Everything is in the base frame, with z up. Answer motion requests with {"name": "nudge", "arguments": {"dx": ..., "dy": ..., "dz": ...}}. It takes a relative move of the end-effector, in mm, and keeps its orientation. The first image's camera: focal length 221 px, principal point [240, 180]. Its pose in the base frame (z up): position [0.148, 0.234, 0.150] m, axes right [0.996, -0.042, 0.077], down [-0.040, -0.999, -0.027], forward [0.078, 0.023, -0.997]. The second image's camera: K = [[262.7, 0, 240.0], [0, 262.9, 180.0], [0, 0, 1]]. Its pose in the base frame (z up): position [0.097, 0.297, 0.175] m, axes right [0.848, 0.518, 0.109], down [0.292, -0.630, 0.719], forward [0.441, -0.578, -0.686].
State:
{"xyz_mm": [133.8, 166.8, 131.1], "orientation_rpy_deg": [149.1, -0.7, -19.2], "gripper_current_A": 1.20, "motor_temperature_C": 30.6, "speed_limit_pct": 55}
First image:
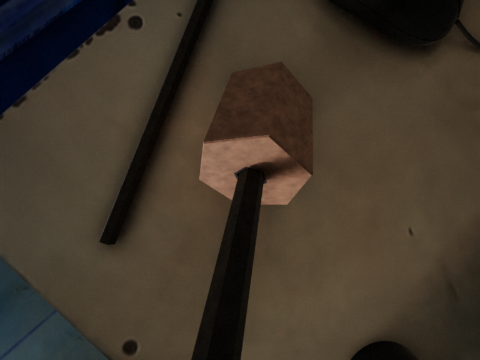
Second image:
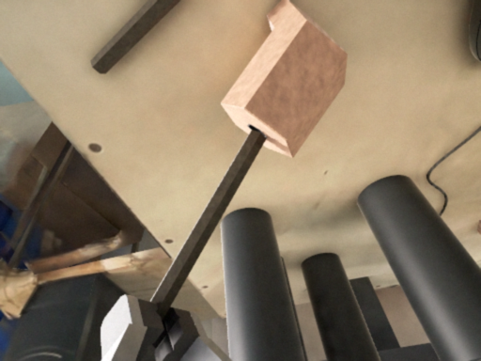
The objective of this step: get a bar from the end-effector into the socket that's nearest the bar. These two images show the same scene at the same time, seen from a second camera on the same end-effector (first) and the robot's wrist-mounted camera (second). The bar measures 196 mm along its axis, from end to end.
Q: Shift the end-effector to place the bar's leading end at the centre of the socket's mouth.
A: {"name": "nudge", "arguments": {"dx": 0.1, "dy": 0.0, "dz": -3.5}}

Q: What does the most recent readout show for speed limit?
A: 55%
